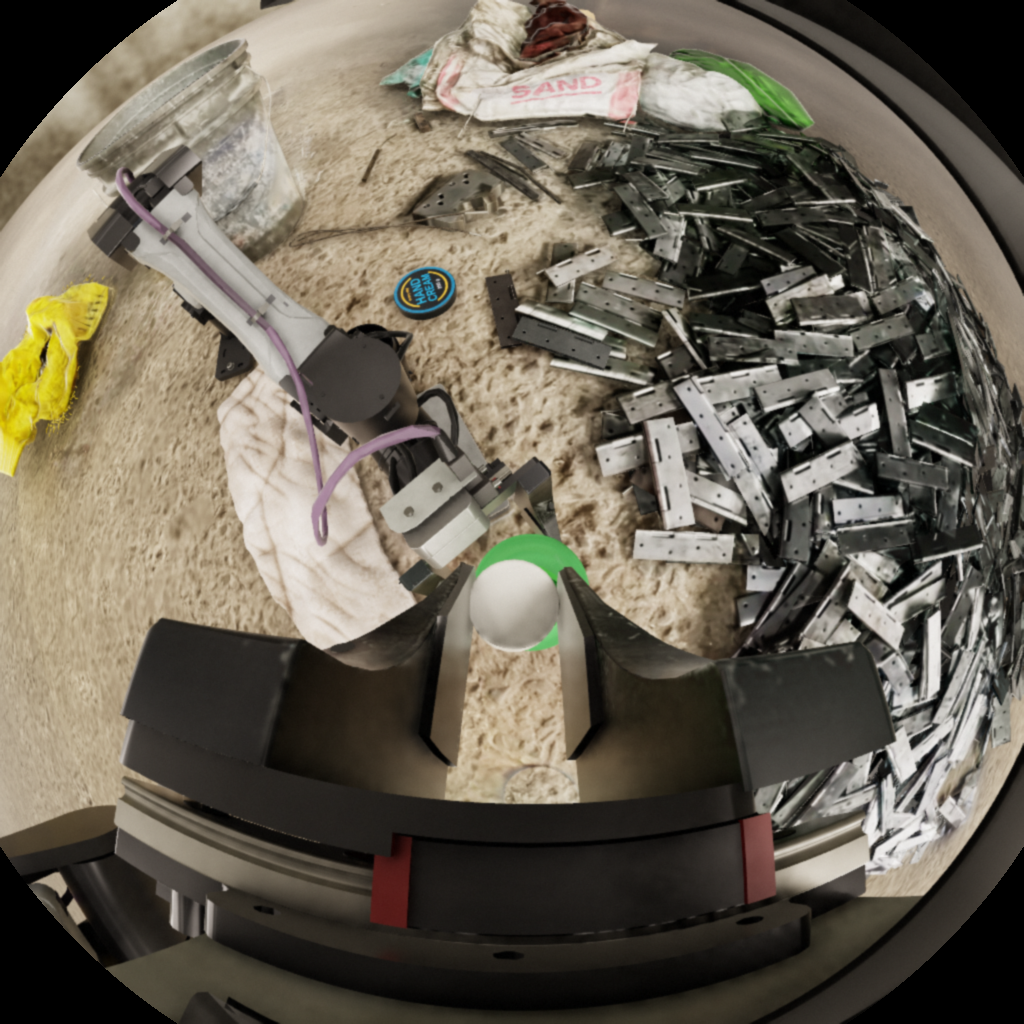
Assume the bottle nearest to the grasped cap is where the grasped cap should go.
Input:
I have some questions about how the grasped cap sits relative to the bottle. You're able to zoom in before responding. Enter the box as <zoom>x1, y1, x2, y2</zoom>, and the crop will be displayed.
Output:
<zoom>440, 510, 600, 670</zoom>
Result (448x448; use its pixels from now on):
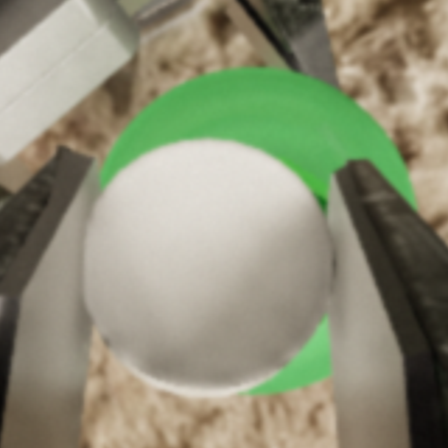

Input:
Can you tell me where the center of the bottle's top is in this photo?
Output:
x=267, y=248

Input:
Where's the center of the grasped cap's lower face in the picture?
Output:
x=204, y=281

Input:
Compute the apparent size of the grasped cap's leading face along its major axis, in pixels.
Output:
234 px

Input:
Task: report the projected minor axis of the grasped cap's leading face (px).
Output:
227 px

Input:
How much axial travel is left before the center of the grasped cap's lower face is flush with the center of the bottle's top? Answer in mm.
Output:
Hard to tell when looking along the axis: about 0 to 15 mm. A look from the side would settle it.

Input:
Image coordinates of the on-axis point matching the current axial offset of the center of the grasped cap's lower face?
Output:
x=268, y=250

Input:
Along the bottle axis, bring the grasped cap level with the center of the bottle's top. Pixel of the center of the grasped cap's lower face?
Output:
x=205, y=279

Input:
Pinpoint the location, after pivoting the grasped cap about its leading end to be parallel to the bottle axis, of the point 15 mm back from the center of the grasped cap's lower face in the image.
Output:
x=200, y=290

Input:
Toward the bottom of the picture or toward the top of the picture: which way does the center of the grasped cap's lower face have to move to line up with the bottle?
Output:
Up

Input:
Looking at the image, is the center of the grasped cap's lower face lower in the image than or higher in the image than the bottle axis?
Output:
Lower

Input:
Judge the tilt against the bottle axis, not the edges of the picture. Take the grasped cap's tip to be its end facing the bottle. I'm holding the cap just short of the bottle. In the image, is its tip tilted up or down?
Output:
Down

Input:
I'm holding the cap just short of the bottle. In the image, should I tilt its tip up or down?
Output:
Up

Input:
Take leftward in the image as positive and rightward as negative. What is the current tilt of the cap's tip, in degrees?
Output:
3°

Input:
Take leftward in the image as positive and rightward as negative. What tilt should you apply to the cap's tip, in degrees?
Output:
-3°
